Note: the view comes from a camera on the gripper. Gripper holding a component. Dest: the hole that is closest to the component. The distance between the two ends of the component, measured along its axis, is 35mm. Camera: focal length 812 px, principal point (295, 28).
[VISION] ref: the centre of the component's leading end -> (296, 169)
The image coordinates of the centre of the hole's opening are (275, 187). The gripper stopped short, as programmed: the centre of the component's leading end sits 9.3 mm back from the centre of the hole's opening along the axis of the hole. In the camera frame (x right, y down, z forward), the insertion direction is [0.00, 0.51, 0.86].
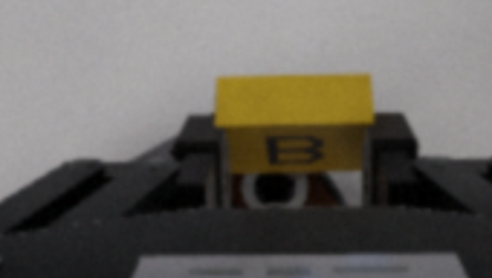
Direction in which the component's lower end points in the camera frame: [0.01, 0.48, 0.88]
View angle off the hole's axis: 20.0°
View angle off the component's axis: 19.1°
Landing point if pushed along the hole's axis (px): (296, 185)
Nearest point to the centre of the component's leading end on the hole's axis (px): (274, 171)
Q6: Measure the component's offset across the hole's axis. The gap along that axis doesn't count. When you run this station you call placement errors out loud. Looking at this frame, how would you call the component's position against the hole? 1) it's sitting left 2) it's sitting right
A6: 2
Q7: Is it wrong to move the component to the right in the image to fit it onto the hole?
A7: Yes
